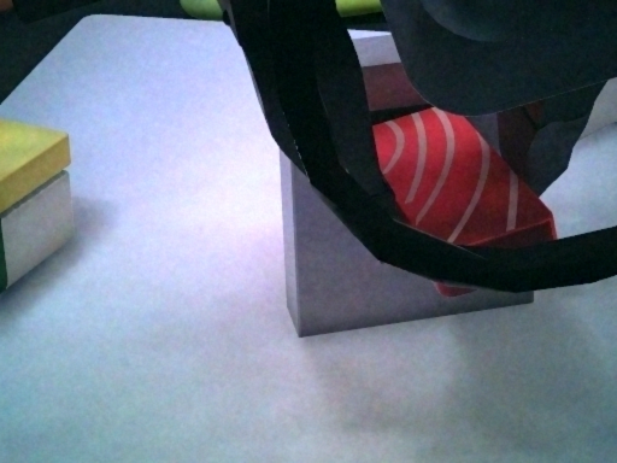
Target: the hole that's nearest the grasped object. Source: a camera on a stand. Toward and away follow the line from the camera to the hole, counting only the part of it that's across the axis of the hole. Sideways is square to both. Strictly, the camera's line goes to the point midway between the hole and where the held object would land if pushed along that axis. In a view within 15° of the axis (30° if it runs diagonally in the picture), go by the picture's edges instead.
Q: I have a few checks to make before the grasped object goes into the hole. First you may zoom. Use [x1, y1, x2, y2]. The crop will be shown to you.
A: [240, 60, 540, 360]
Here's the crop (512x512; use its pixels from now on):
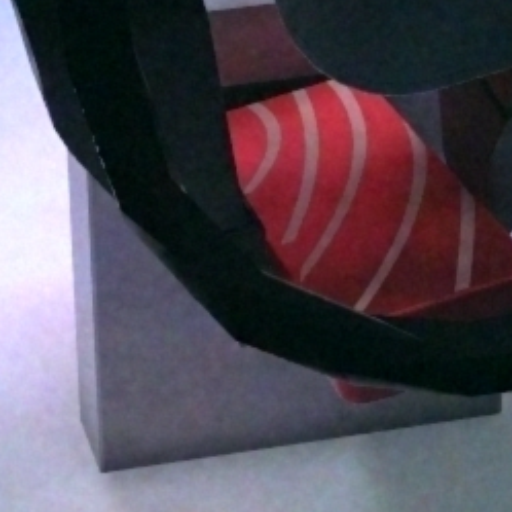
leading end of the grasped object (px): (279, 130)
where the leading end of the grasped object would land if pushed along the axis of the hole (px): (275, 122)
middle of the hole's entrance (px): (274, 119)
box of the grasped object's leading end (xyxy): [188, 70, 369, 189]
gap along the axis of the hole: 2.4 mm

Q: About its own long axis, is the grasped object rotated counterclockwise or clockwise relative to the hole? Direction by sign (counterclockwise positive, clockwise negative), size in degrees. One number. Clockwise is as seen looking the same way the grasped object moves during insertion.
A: 10.3
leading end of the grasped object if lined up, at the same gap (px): (278, 126)
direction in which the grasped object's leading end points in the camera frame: [-0.20, -0.38, 0.90]

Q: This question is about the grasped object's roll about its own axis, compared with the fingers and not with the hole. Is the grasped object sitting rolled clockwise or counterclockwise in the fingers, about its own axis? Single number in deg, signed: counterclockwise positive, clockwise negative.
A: -0.8

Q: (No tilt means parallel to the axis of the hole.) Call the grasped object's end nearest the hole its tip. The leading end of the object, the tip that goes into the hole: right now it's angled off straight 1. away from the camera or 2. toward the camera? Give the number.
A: 1

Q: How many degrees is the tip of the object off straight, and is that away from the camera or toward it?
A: 5.8°, away from the camera
